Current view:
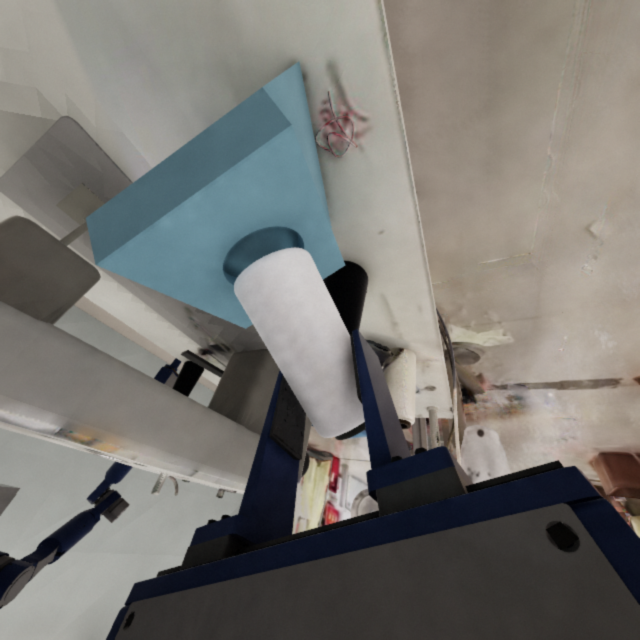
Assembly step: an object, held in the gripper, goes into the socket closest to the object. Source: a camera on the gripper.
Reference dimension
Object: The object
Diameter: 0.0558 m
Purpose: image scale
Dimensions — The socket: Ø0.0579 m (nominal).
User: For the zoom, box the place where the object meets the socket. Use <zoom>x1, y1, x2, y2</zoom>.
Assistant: <zoom>70, 190, 410, 530</zoom>
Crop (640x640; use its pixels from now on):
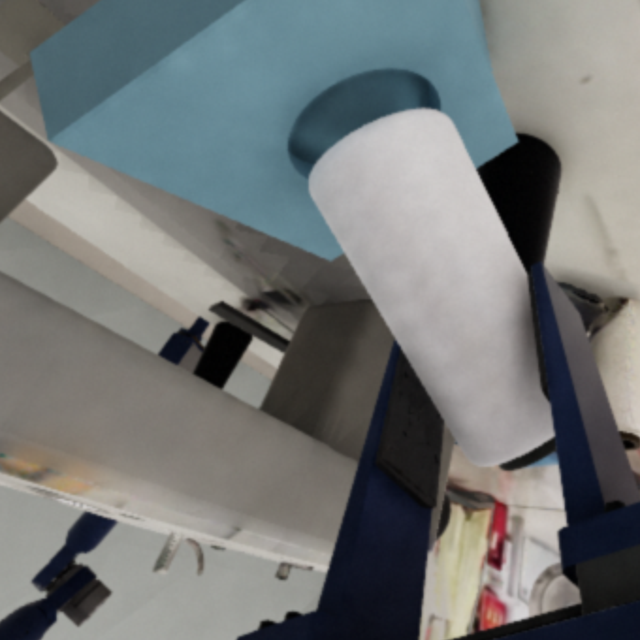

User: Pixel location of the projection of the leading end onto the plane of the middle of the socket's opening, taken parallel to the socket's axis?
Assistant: (369, 134)

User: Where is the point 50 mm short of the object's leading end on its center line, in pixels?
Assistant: (444, 274)

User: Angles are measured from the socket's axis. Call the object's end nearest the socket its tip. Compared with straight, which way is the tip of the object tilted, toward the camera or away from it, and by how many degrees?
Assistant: Toward the camera, 13.3°

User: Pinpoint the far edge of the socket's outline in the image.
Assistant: (389, 172)

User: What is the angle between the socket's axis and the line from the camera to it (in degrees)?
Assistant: 52.5°

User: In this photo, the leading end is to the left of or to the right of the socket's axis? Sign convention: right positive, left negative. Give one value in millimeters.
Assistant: 0.1

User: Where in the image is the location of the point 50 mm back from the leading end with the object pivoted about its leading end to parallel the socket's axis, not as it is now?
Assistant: (440, 267)

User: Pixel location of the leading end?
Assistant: (378, 151)

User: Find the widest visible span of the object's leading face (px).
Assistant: 151 px

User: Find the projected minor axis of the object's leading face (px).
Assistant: 58 px

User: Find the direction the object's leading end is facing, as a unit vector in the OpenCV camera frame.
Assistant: [-0.48, -0.87, 0.13]

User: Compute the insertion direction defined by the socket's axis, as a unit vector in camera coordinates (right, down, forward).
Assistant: [-0.46, -0.81, 0.36]

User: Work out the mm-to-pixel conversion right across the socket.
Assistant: 2.8

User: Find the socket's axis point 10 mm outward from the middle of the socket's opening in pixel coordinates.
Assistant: (379, 154)

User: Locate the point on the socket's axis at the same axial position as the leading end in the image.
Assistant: (378, 151)

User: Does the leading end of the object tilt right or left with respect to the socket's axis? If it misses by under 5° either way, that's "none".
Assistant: none

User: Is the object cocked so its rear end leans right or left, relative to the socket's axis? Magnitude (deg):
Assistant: Right, 0.3°
